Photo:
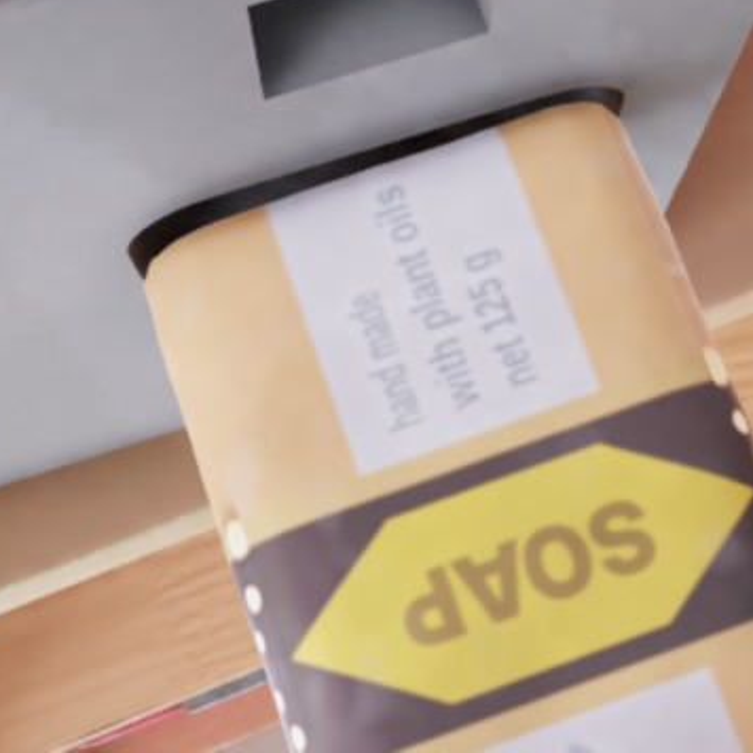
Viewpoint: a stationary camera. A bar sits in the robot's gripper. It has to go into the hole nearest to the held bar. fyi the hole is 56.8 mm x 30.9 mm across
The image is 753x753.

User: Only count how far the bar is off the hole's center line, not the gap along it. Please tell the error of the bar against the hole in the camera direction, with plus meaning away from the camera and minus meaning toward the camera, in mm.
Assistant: -5.5 mm
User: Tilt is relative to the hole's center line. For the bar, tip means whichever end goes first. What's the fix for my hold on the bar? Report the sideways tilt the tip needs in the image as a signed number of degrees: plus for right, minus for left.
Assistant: 1.5°
